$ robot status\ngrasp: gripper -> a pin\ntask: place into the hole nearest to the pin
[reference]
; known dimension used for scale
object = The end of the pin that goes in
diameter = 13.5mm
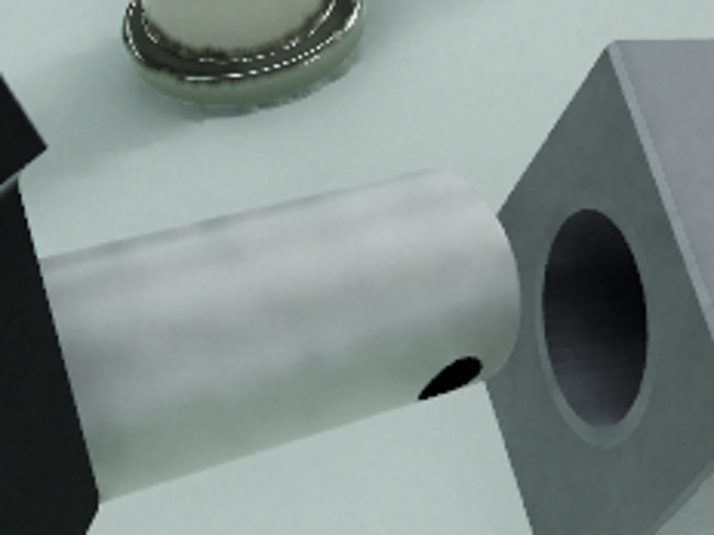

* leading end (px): [452, 275]
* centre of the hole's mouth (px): [593, 318]
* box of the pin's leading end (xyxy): [384, 167, 524, 382]
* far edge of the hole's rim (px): [543, 321]
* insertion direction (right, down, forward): [0.84, -0.08, 0.53]
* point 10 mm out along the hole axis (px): [451, 331]
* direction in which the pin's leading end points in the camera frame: [0.70, -0.23, 0.68]
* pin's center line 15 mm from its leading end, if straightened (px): [215, 292]
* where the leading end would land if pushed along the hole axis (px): [600, 264]

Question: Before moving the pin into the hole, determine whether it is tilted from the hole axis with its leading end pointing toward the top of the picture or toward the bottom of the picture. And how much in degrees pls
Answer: 9° up

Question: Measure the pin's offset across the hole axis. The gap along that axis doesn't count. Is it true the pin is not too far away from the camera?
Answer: Yes

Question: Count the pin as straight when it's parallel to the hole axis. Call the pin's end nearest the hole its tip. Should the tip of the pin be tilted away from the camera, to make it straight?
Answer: No
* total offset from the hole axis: 3.7 mm
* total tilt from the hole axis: 15°
